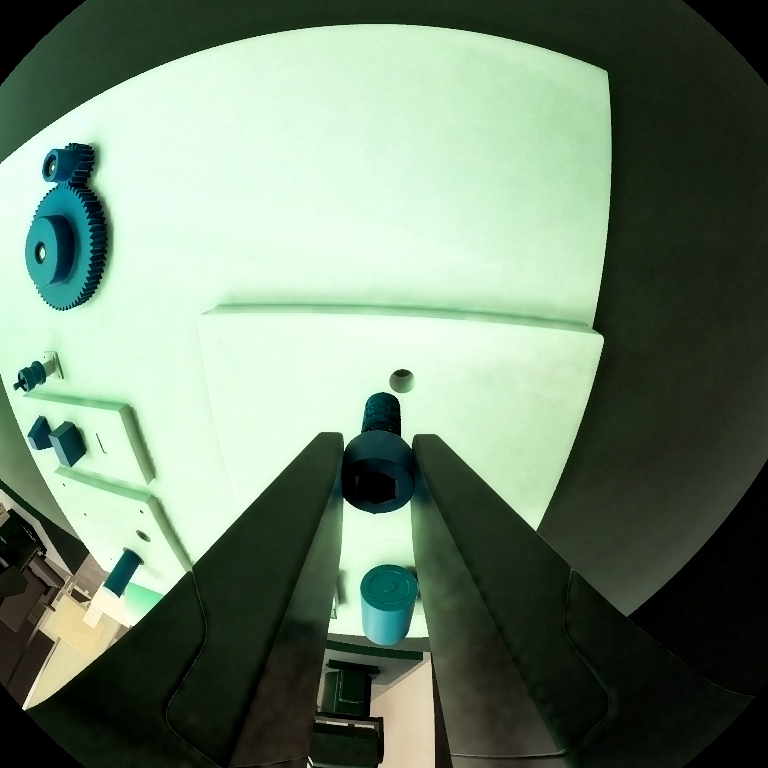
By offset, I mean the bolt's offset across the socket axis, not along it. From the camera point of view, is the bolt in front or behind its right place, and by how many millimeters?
In front, 10 mm
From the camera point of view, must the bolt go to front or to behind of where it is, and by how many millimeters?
To behind, 10 mm
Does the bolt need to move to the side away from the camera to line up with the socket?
Yes
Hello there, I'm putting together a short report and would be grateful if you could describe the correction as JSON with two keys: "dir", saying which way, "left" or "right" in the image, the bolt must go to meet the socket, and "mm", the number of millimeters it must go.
{"dir": "right", "mm": 5}
